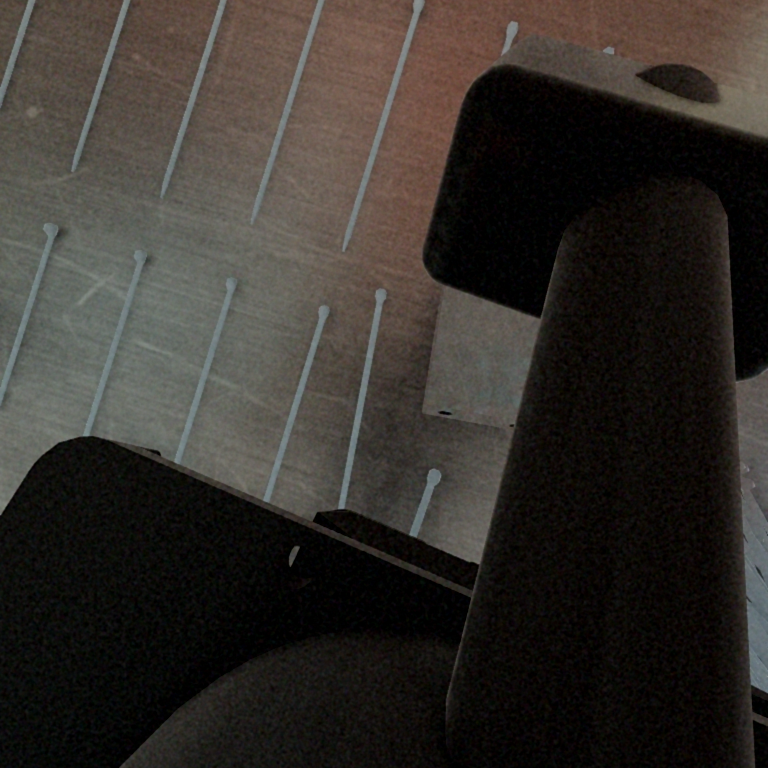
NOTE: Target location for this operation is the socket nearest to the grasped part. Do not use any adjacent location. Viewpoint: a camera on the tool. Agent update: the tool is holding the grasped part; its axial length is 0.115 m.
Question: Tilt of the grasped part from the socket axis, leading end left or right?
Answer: right

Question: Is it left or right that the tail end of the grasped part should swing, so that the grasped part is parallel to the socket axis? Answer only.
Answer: right

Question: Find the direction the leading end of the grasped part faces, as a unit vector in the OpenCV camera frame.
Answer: [0.37, -0.87, 0.32]

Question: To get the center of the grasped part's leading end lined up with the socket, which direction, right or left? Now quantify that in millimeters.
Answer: right, 0.2 mm

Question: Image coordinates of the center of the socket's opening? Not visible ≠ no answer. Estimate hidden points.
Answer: x=445, y=413

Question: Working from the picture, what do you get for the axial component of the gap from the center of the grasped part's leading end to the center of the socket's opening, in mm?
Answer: 19.9 mm

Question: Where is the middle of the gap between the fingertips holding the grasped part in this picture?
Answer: x=380, y=629

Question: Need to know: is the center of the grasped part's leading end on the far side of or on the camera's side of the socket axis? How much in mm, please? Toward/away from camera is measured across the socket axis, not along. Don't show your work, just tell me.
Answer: far side, 5.9 mm

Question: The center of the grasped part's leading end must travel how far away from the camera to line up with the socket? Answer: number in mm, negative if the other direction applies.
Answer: -5.9

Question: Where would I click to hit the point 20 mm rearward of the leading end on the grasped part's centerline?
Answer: x=417, y=523

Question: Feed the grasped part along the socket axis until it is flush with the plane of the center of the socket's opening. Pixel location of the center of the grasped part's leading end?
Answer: x=444, y=416

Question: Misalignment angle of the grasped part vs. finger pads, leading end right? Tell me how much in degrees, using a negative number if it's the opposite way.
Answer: 0

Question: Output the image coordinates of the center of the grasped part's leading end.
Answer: x=436, y=469
